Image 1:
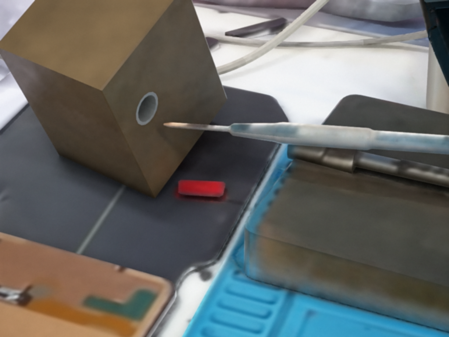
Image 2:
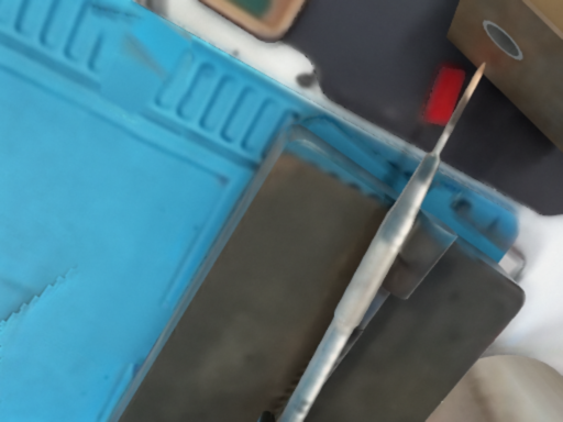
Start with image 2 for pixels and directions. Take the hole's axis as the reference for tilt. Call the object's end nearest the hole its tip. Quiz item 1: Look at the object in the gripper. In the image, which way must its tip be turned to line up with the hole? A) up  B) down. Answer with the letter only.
B
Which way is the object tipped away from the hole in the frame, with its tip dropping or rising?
rising
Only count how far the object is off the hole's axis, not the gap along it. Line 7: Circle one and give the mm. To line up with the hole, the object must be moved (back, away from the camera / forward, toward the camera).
Forward, toward the camera, 8 mm
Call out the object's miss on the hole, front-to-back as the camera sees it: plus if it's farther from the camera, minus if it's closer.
+8 mm
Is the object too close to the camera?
No.
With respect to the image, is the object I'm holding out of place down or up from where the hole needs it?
down
